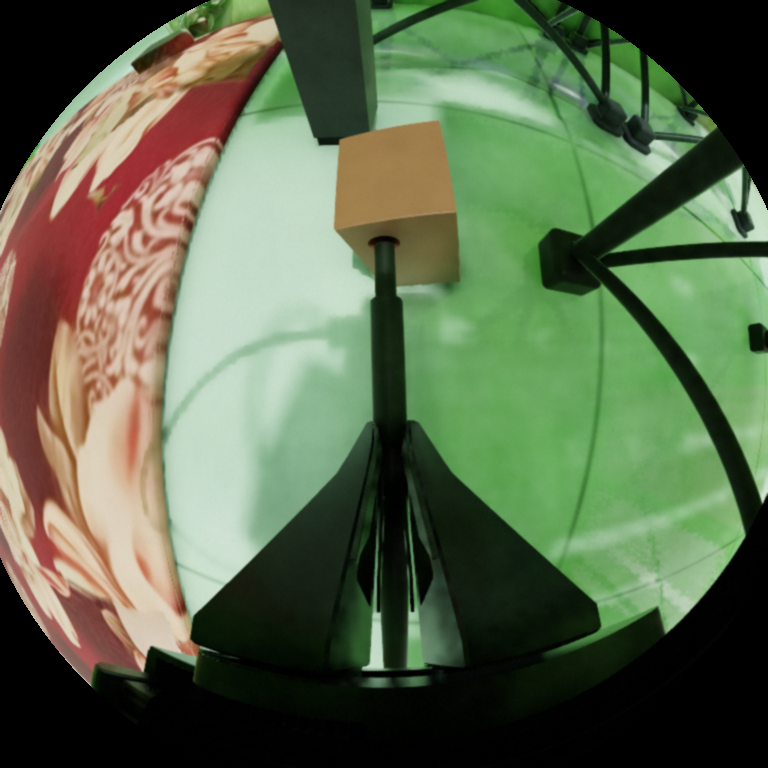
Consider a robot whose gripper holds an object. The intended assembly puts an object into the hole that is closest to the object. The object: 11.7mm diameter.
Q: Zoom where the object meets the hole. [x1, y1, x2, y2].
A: [300, 170, 450, 320]
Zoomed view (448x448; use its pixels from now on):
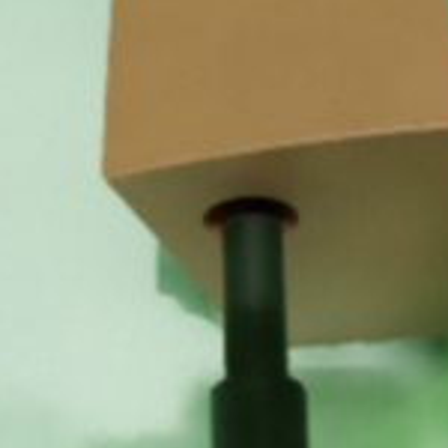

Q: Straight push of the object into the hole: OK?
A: Not yet. Shift the object 5 mm away from the camera. Then push it straight in.

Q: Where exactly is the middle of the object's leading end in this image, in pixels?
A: x=251, y=225

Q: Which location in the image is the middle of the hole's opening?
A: x=250, y=219

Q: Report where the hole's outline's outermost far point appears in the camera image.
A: x=251, y=240

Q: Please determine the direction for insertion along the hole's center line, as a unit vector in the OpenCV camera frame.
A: [-0.02, -1.00, 0.01]

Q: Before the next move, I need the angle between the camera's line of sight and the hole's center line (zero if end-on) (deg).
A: 62 deg

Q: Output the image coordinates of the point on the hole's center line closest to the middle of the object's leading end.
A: x=251, y=243

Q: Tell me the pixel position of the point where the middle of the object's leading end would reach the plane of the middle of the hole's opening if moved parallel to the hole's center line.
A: x=251, y=200

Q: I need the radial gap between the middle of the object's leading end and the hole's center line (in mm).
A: 5 mm
